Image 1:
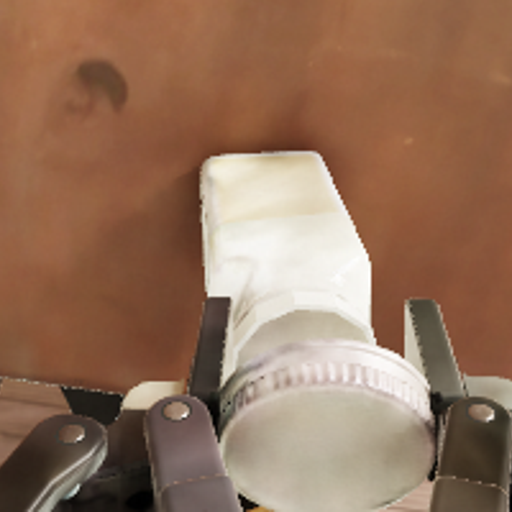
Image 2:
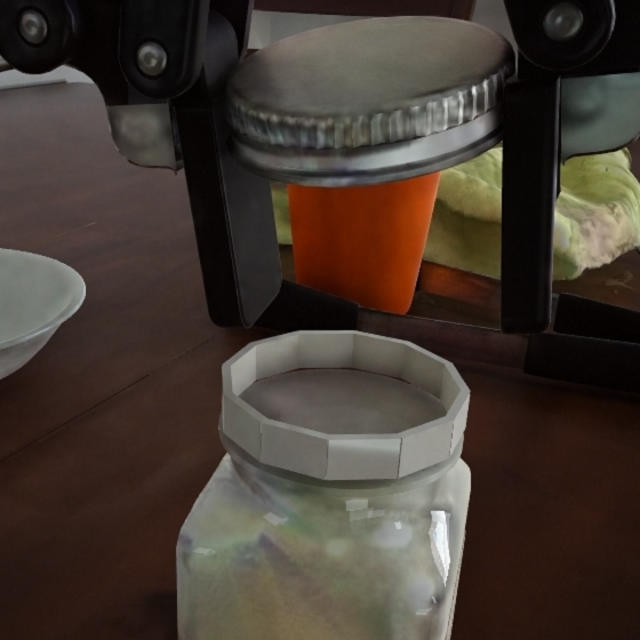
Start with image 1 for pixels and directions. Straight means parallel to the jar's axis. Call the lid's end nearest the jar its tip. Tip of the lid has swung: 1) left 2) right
2
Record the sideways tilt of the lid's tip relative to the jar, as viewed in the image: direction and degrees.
Right, 9°
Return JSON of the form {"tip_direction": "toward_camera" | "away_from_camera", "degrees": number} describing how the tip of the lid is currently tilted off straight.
{"tip_direction": "toward_camera", "degrees": 14}
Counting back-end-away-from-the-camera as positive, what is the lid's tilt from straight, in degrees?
14 degrees
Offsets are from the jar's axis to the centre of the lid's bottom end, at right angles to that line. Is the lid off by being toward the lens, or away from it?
Toward the lens, 14.9 mm.
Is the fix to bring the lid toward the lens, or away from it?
Away from the lens, 14.9 mm.
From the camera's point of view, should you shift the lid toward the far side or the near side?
The far side
